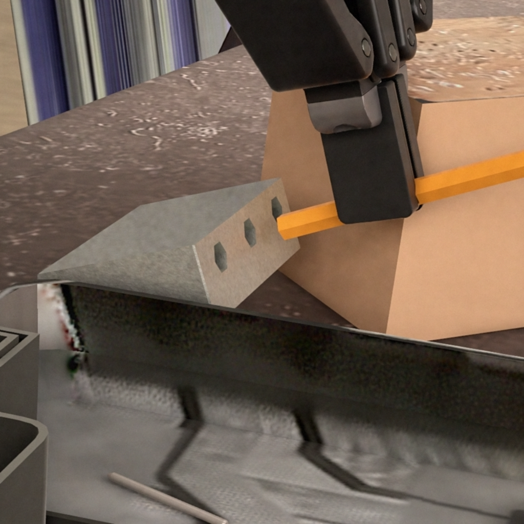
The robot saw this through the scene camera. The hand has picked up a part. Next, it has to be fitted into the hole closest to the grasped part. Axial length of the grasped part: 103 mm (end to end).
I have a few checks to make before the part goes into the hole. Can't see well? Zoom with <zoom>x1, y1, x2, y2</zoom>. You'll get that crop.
<zoom>220, 140, 370, 290</zoom>
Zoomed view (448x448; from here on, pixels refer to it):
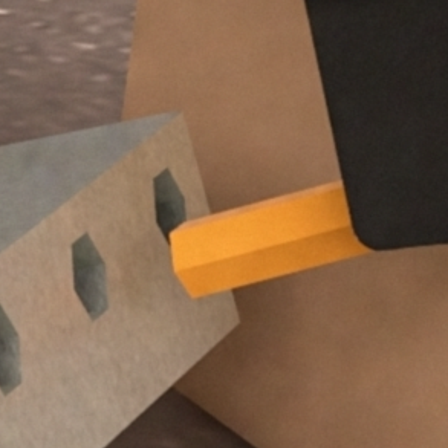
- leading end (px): (188, 260)
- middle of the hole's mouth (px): (89, 276)
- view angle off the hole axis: 67°
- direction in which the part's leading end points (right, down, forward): [-0.87, 0.22, 0.43]
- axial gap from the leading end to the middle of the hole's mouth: 7.1 mm
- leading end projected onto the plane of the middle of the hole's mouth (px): (121, 272)
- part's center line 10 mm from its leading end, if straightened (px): (282, 242)

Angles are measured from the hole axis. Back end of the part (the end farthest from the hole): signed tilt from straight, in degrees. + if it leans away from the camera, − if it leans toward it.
-3°

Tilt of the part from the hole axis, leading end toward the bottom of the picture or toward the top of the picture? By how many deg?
4° down

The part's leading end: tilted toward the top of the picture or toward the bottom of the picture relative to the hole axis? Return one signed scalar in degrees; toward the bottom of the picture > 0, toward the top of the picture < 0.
4

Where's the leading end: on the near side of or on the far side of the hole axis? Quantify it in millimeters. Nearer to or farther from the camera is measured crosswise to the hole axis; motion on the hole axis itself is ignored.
8.0 mm to the far side

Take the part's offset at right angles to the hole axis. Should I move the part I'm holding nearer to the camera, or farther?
I should move it nearer.
